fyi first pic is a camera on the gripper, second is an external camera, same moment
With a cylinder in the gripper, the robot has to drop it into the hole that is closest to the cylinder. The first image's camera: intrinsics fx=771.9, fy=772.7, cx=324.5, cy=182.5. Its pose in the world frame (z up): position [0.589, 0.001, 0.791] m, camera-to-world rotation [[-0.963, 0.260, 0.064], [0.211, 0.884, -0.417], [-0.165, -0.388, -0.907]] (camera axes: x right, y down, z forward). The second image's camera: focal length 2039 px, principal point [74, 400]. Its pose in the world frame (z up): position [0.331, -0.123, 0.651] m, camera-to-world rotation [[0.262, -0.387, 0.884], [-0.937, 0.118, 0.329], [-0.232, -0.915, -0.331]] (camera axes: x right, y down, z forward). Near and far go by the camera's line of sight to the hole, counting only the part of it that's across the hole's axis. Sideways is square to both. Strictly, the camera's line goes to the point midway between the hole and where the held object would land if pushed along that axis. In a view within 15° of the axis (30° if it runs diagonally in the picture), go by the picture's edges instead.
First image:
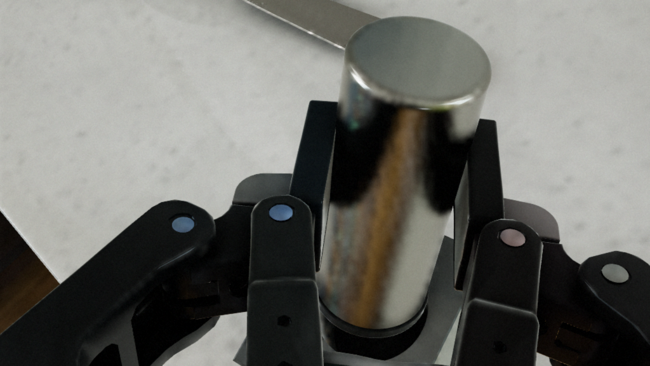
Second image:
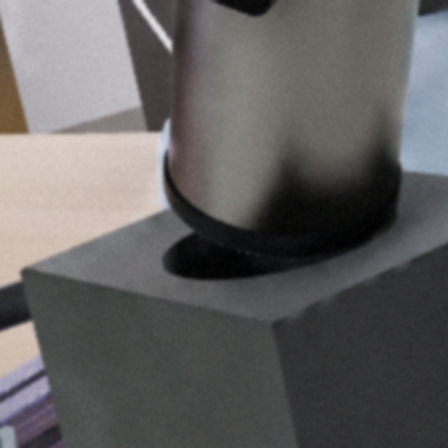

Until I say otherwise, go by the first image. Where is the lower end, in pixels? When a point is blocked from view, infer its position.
[369, 289]
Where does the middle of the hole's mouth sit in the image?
[370, 304]
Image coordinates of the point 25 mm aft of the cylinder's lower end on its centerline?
[381, 232]
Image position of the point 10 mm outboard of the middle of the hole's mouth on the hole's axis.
[366, 295]
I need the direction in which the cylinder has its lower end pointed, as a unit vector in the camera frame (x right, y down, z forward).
[-0.09, 0.70, 0.71]
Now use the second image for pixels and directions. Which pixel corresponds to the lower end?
[281, 186]
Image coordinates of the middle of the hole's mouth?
[278, 236]
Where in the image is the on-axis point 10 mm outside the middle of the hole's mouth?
[263, 169]
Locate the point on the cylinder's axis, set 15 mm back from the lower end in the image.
[287, 94]
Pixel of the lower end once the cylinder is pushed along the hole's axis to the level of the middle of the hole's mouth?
[291, 237]
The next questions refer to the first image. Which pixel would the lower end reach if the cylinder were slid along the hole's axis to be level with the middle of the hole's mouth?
[372, 296]
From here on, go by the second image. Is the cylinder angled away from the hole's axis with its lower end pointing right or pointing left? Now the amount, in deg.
13 degrees left
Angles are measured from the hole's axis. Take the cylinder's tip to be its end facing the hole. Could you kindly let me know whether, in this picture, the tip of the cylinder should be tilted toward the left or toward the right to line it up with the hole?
The tip should be tilted toward the right.
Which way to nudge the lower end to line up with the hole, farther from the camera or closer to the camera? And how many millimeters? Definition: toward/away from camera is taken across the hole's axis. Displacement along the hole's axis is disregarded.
1.6 mm farther
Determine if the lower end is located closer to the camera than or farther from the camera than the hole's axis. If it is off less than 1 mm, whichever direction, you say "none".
Closer
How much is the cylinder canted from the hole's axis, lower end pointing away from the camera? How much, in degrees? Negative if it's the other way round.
22
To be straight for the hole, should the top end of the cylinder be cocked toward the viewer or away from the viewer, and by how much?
Away from the viewer, 22°
